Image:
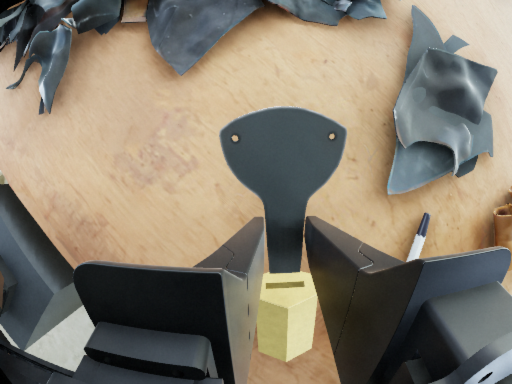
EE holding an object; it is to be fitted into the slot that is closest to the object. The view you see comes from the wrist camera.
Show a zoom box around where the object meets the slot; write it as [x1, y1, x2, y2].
[150, 140, 340, 330]
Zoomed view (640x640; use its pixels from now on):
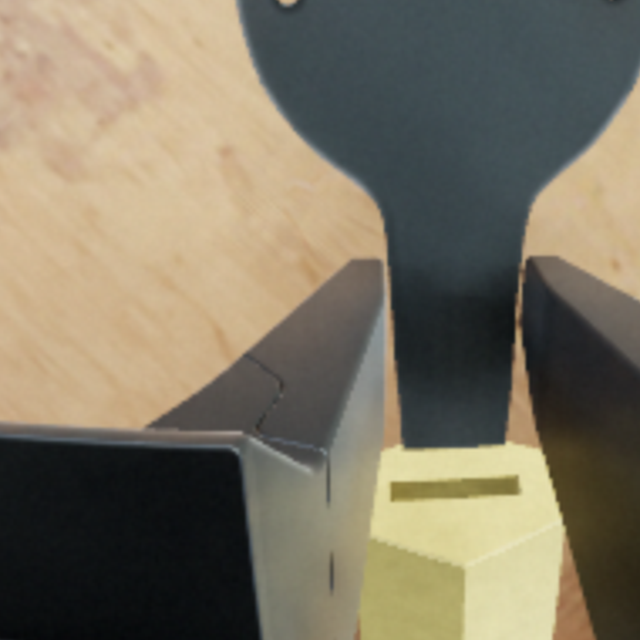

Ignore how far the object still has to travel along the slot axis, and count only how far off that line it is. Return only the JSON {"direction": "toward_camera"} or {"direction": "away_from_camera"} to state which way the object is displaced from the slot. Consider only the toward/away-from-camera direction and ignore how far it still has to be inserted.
{"direction": "toward_camera"}

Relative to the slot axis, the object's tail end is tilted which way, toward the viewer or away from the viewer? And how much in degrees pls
3° toward
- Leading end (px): [453, 446]
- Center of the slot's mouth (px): [455, 488]
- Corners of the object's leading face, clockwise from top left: [401, 445], [504, 441], [505, 446], [402, 450]
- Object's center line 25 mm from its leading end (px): [454, 287]
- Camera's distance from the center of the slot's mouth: 13.6 cm
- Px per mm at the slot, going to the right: 6.7

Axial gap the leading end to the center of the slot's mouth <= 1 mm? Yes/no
No
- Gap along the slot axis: 11 mm
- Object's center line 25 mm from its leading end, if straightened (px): [453, 282]
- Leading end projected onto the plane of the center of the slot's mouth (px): [453, 508]
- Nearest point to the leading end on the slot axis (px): [455, 427]
